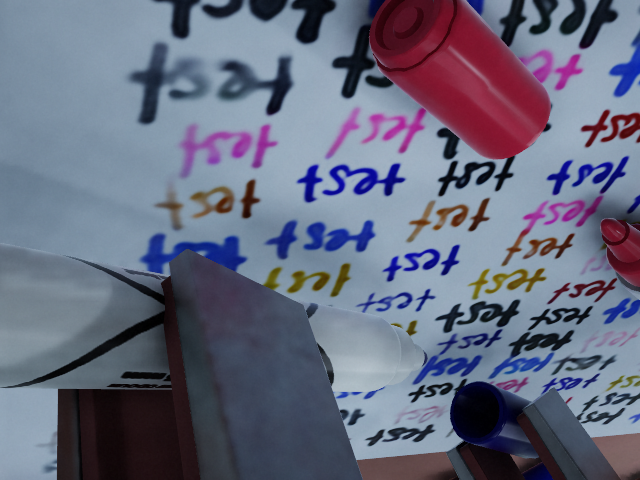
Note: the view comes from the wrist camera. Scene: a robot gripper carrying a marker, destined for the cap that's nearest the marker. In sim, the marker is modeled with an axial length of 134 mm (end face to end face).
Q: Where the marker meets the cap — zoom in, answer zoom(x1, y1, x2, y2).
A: zoom(330, 230, 580, 480)
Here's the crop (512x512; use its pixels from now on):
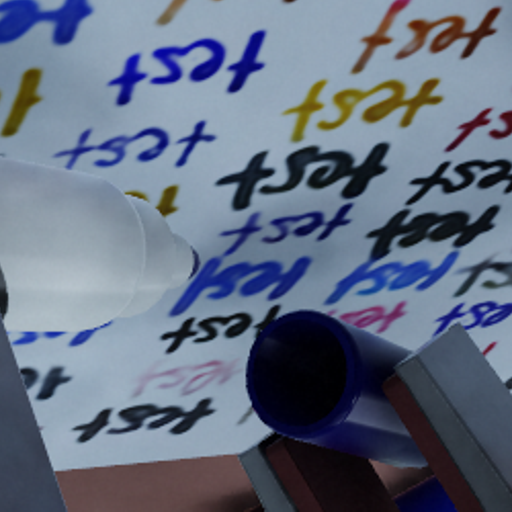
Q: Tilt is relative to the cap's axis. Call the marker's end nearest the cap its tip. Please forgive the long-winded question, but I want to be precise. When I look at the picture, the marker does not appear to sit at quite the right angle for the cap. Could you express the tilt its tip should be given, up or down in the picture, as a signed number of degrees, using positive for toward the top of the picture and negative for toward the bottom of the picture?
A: -7°
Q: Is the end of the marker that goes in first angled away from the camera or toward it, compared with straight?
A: away
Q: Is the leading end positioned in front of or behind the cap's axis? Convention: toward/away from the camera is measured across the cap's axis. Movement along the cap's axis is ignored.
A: in front
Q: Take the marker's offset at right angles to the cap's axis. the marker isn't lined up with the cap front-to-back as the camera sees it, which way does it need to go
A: back, away from the camera
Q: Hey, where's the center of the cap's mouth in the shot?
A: (298, 372)
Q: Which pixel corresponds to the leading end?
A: (195, 263)
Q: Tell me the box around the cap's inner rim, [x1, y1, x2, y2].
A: [252, 319, 347, 426]
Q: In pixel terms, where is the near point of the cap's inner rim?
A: (344, 390)
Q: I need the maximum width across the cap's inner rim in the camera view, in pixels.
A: 108
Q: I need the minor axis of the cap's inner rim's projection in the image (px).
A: 93
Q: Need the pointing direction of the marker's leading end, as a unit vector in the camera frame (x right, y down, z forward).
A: [0.55, 0.17, 0.82]
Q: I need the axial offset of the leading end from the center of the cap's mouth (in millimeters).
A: 30
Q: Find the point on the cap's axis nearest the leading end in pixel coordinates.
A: (165, 325)
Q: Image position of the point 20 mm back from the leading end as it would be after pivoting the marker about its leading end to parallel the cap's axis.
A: (91, 221)
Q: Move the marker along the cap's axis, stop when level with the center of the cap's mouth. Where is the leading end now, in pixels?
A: (325, 316)
